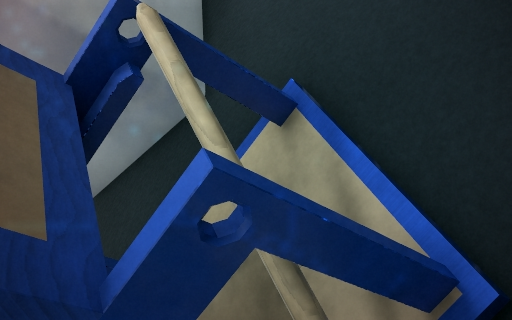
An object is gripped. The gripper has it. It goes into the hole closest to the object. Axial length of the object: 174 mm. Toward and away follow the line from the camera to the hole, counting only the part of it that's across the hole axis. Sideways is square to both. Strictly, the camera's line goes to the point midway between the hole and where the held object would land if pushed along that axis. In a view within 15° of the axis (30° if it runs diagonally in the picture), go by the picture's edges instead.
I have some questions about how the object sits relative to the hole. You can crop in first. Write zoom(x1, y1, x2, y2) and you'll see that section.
zoom(80, 0, 180, 100)
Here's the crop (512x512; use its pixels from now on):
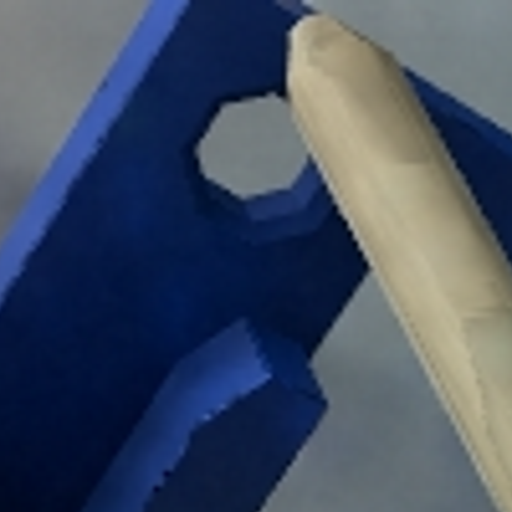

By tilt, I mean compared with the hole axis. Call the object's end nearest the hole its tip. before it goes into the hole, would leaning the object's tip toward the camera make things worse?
yes

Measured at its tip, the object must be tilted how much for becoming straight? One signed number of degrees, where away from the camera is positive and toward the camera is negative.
+27°

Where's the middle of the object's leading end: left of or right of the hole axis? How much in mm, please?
8 mm right

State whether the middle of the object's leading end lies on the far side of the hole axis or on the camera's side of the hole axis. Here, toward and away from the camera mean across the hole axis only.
camera's side
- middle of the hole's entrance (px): [265, 163]
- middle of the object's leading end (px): [312, 30]
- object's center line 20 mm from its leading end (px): [418, 225]
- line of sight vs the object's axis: 47°
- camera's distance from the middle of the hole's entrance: 22.0 cm
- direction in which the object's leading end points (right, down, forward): [-0.45, -0.80, 0.40]
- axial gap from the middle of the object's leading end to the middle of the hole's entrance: 5 mm
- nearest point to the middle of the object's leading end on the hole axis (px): [277, 187]
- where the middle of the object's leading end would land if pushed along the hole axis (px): [299, 8]
